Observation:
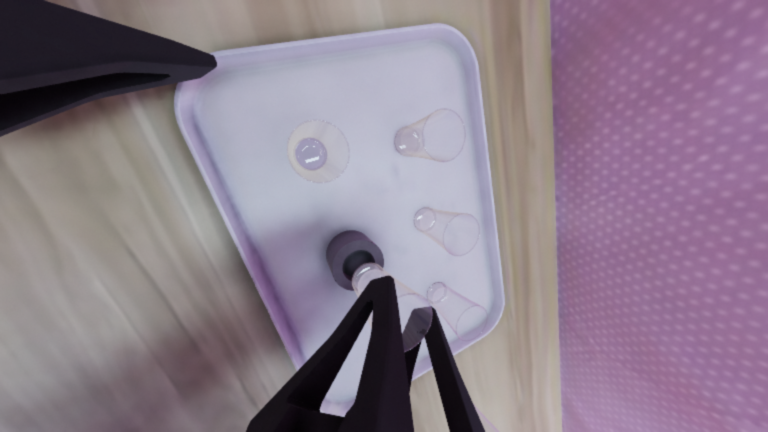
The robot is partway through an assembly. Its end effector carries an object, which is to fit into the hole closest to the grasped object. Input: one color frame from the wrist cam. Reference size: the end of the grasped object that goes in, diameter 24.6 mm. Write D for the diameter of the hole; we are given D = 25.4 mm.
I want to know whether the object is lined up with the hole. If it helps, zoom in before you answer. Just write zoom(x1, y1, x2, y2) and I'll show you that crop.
zoom(310, 240, 450, 380)
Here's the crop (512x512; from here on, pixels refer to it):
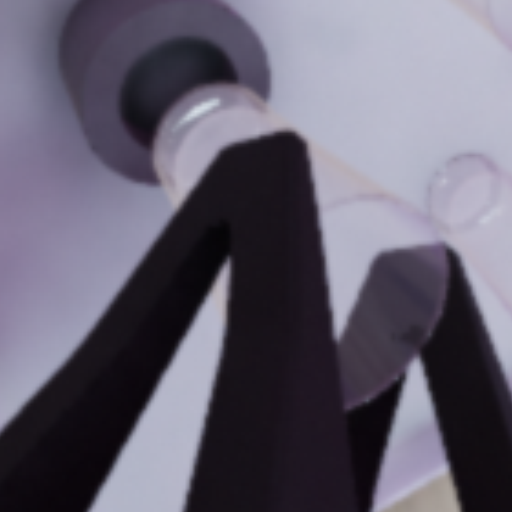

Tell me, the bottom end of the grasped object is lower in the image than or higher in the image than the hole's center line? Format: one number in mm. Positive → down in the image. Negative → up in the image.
2.7

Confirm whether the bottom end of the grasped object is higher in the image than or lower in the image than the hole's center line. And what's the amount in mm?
lower, 2.7 mm

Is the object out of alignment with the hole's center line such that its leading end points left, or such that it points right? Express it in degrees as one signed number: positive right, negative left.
-2

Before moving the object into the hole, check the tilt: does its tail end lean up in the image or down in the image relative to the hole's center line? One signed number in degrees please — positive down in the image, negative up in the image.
0
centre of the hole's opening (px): (180, 95)
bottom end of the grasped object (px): (210, 138)
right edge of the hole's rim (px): (238, 86)
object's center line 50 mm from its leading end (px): (332, 288)
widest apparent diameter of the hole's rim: 126 px
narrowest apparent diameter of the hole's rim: 109 px
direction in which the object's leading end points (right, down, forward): [-0.40, -0.20, 0.89]
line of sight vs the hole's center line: 28°
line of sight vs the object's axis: 33°
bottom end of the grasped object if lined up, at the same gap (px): (202, 127)
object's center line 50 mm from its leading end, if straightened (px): (319, 292)
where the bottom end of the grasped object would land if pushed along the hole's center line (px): (187, 106)
